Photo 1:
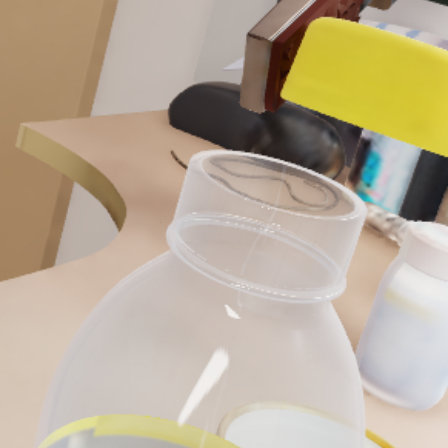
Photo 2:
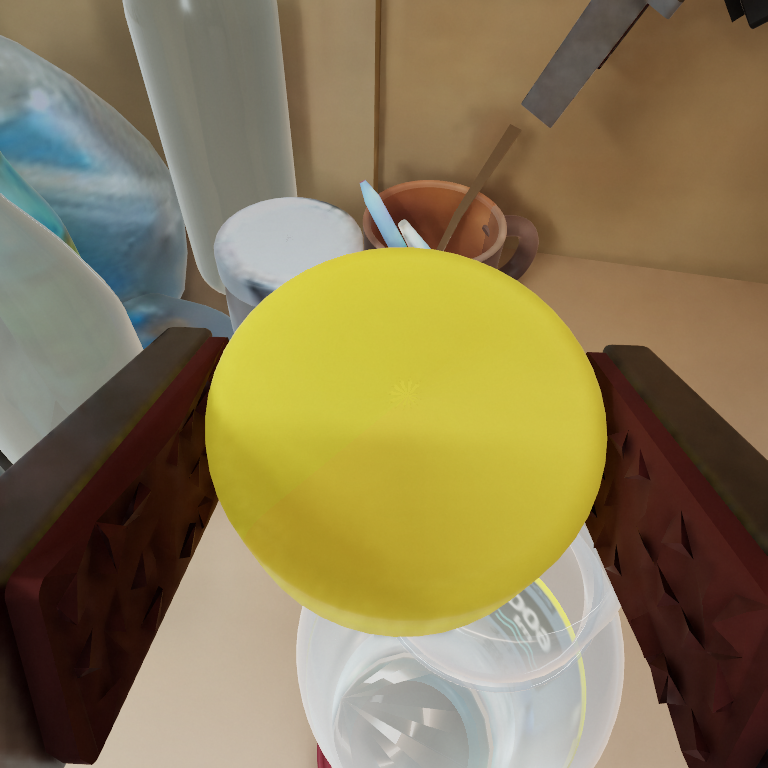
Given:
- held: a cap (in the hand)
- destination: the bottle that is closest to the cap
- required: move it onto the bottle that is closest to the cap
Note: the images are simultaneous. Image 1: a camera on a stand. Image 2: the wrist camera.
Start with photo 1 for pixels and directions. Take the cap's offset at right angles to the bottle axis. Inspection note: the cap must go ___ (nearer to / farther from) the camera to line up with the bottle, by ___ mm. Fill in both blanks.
Farther from, 4 mm

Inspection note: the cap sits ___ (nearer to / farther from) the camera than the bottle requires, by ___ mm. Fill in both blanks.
Nearer to, 4 mm

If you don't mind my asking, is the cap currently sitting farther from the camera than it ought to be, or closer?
closer

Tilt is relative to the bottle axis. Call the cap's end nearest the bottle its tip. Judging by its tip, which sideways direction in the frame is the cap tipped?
Left

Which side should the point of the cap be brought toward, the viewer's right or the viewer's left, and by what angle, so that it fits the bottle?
The viewer's right, 3°

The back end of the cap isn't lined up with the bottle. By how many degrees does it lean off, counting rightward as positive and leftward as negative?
+3°

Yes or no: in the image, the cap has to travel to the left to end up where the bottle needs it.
Yes

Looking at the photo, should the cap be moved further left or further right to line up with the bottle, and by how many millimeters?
Further left, 16 mm

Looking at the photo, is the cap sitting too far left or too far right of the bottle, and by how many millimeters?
Too far right, 16 mm

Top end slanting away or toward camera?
away

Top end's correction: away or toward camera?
toward
